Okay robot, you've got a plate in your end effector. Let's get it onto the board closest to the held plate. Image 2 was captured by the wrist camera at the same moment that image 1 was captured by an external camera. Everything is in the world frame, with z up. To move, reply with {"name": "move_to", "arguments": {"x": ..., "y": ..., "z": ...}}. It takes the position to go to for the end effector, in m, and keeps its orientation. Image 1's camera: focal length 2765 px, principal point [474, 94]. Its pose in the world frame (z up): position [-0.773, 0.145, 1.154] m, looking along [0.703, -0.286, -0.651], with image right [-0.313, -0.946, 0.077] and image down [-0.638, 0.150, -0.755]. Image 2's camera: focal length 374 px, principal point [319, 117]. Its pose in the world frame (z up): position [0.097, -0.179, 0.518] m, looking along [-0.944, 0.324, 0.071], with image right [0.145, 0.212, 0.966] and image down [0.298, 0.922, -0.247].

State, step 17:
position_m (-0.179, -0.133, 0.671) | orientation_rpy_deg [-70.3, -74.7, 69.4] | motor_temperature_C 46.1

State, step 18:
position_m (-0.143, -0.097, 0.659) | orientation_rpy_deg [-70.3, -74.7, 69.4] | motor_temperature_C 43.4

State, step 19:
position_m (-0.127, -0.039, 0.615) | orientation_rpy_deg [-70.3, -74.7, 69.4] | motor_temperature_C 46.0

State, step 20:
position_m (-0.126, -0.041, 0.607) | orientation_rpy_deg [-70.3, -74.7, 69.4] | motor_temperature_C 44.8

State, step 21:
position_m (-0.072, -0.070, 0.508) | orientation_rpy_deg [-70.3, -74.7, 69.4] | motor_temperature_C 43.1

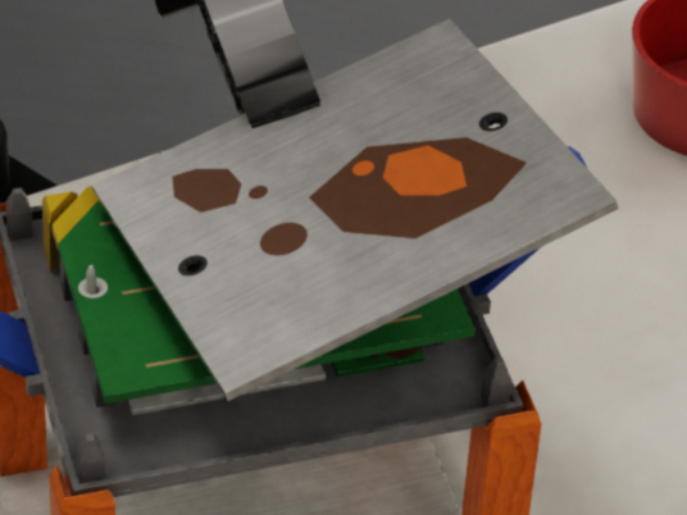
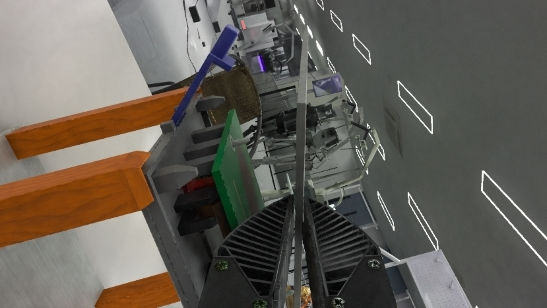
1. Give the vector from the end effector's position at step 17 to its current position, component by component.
(0.107, 0.063, -0.163)
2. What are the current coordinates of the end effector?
(-0.072, -0.070, 0.508)
